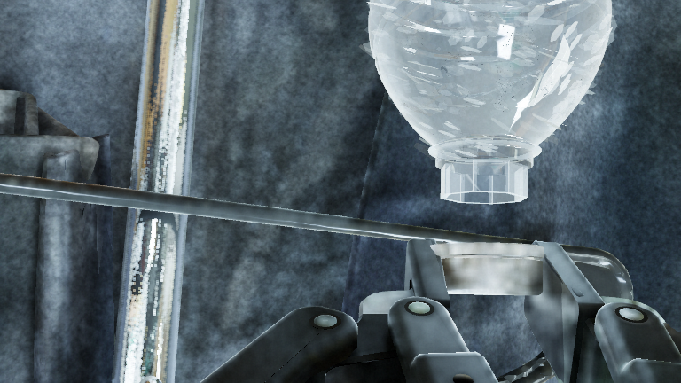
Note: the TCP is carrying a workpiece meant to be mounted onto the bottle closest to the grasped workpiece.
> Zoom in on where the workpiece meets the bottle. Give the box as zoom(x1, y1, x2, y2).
zoom(390, 170, 550, 330)
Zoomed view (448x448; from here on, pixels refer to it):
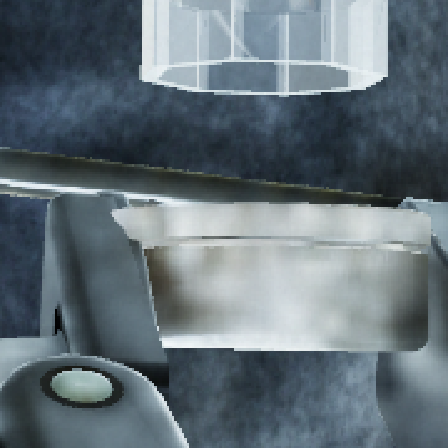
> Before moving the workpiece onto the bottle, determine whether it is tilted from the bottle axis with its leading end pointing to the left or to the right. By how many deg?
left, 1°
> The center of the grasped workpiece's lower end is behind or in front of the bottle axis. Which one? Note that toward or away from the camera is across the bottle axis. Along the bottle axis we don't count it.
in front
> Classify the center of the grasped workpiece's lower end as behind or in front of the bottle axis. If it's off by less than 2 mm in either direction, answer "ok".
in front
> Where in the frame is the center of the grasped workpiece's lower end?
[264, 214]
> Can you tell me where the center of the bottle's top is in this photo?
[261, 78]
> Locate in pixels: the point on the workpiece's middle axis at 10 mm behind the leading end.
[266, 326]
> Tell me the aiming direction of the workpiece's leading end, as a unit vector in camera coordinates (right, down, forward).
[0.02, -0.99, 0.15]
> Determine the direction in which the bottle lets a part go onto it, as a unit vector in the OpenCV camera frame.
[0.04, -0.99, 0.15]
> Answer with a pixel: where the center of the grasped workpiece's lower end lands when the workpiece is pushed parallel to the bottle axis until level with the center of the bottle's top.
[266, 66]
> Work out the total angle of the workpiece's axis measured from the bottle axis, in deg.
1°
